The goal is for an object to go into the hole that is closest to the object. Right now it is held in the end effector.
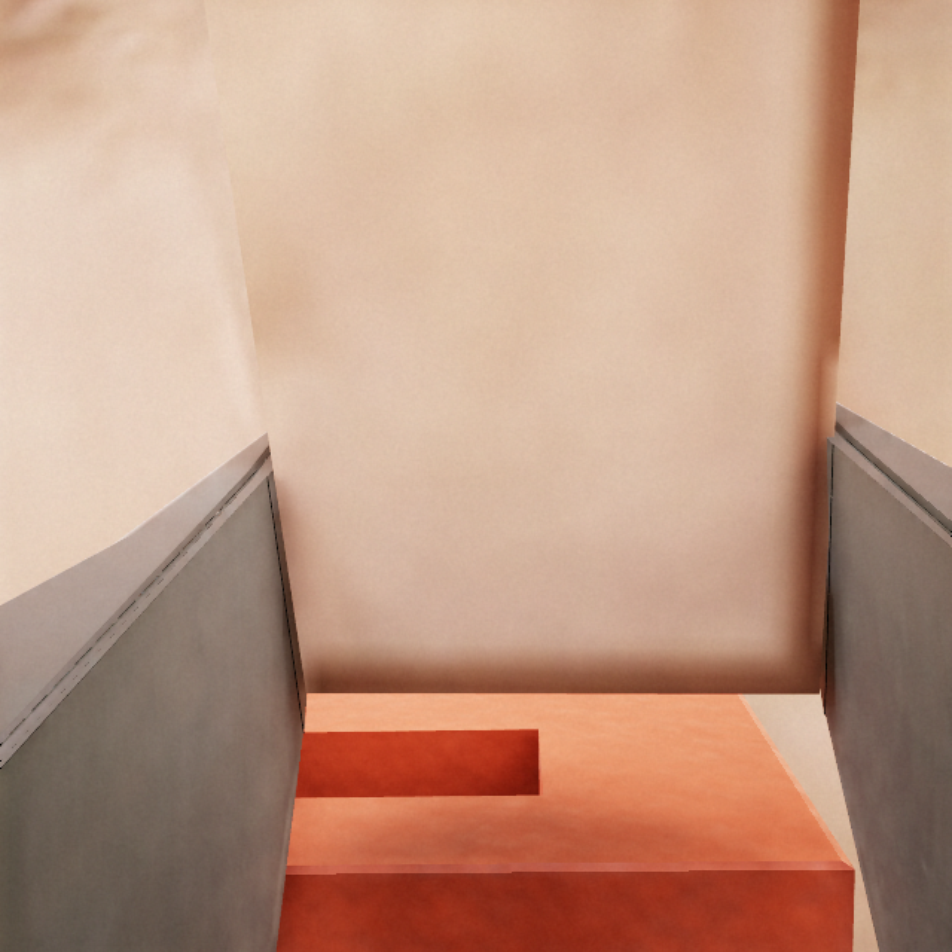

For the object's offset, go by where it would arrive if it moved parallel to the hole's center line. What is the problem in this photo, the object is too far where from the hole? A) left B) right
B

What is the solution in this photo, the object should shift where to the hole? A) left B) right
A

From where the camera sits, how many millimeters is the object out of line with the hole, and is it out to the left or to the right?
24.1 mm, to the right

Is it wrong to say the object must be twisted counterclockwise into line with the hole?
No

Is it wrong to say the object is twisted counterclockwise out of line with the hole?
Yes

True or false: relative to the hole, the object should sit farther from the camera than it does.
True

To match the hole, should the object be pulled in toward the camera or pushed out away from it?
Pushed out
